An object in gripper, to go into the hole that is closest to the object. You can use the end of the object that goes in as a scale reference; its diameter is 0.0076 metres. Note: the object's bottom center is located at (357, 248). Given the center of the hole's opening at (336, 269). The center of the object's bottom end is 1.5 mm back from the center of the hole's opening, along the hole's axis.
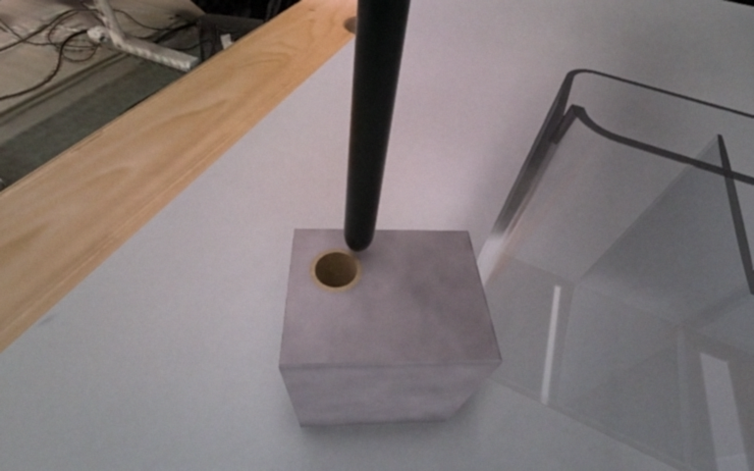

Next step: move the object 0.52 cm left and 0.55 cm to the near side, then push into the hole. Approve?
Yes. It's already straight, so go ahead.
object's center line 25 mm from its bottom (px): (365, 172)
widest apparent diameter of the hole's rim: 43 px
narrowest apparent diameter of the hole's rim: 35 px
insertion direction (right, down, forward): [-0.08, 0.62, 0.78]
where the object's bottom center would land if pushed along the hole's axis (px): (357, 251)
